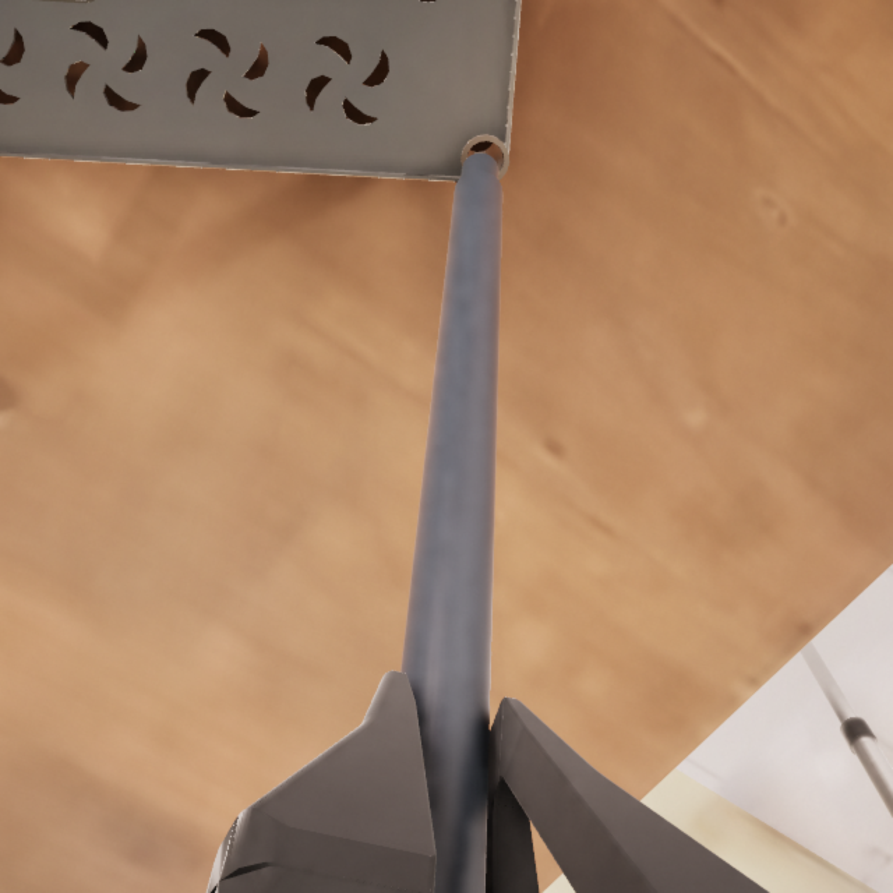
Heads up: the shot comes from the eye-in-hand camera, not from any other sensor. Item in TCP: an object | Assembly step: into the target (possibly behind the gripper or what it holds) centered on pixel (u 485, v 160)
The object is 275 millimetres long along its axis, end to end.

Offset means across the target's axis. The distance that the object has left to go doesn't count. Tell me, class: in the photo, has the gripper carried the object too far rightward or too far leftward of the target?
It has carried it too far leftward.
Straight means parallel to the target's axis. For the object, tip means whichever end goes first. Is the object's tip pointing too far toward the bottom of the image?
No
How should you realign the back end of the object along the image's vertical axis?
Tilt it up
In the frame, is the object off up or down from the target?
down
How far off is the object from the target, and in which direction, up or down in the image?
2.4 mm down
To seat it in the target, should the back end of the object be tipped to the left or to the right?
right
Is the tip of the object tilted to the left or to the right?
The tip is tilted to the right.
